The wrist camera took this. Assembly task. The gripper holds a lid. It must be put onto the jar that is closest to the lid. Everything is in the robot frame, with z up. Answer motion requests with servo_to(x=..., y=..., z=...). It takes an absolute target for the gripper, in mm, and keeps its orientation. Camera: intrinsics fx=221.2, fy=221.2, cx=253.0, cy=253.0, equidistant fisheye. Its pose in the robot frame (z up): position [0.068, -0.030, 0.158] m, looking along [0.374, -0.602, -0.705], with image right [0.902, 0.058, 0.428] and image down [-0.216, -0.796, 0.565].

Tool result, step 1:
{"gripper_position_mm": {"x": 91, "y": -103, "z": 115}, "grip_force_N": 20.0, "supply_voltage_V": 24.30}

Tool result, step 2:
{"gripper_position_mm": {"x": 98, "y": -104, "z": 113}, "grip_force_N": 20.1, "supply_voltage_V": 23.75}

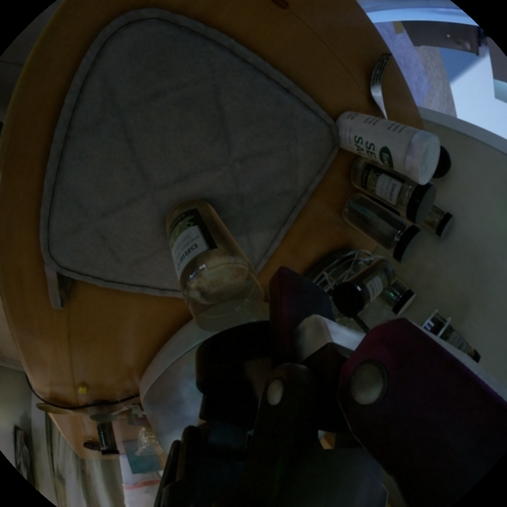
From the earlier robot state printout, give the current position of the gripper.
{"x": 98, "y": -104, "z": 113}
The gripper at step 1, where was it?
{"x": 91, "y": -103, "z": 115}
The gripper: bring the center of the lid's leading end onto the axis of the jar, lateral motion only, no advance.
servo_to(x=100, y=-114, z=113)
